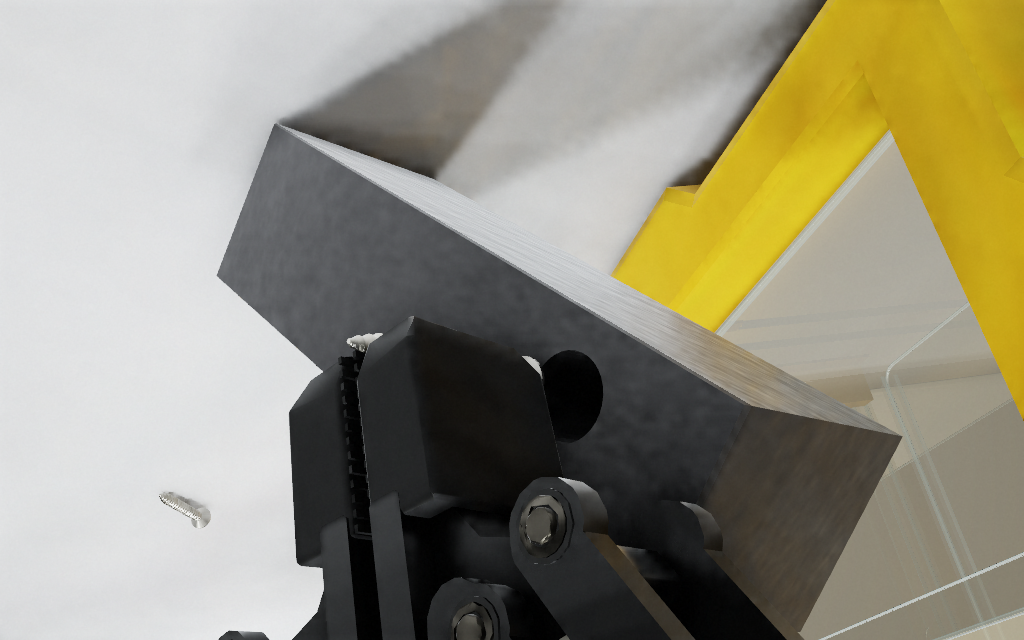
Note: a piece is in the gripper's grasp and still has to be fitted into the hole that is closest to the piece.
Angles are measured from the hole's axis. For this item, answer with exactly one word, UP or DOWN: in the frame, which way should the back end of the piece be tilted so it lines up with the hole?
DOWN
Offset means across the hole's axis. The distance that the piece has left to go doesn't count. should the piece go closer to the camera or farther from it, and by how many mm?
closer to the camera, 6 mm
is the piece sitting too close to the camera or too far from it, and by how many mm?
too far from the camera, 6 mm
